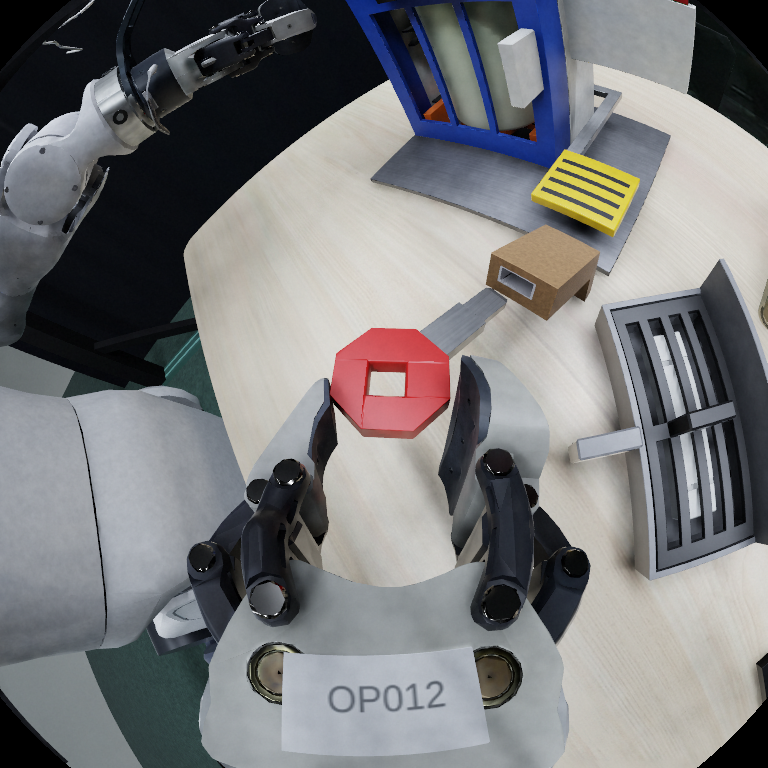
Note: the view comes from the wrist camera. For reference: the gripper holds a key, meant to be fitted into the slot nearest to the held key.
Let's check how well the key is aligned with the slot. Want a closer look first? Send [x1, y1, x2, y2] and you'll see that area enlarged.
[390, 250, 540, 400]
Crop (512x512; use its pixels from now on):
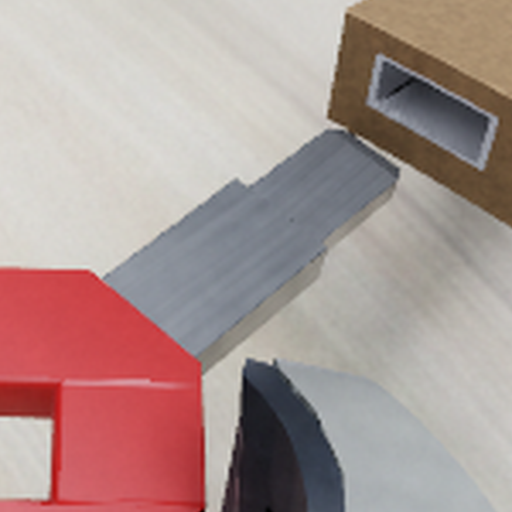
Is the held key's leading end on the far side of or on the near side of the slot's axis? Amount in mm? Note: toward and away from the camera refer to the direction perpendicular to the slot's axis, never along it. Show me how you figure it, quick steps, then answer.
Leading end at (372, 152), slot at (430, 111)
Gap along the axis ≈ 2.0 mm
Pushed straight in, it lands at (380, 146)
Its miss has a component of 61.7 px to the far side
Scale that way ≈ 5.74 px/mm
Offset = 61.7 / 5.74 = 10.7 mm
So: 10.7 mm to the far side
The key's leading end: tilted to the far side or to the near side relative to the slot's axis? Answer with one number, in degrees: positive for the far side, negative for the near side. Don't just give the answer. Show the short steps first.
If it were straight, the key would be seen about 42° from end-on
It's seen about 49° from end-on
Its rear end leans 49 - 42 = 7° to the far side, so its leading end points to the near side
So: -7
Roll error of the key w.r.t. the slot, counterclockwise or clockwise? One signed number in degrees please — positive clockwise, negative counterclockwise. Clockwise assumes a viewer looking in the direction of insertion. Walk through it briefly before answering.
Across its leading end, its midline runs from (340, 129) to (404, 175)
Matched to the slot, that would run from (339, 133) to (405, 172)
So it's rolled about 7° clockwise
So: 7
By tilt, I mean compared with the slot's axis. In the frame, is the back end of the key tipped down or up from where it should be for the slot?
down
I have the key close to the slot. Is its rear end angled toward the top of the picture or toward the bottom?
Bottom
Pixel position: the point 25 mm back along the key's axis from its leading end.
(250, 249)
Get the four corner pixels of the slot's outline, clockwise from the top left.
(383, 59), (490, 118), (477, 164), (373, 105)
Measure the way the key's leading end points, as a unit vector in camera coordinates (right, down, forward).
[0.75, -0.59, 0.29]
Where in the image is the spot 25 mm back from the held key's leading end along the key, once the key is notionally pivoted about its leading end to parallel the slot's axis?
(255, 233)
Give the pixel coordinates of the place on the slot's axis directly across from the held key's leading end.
(422, 116)
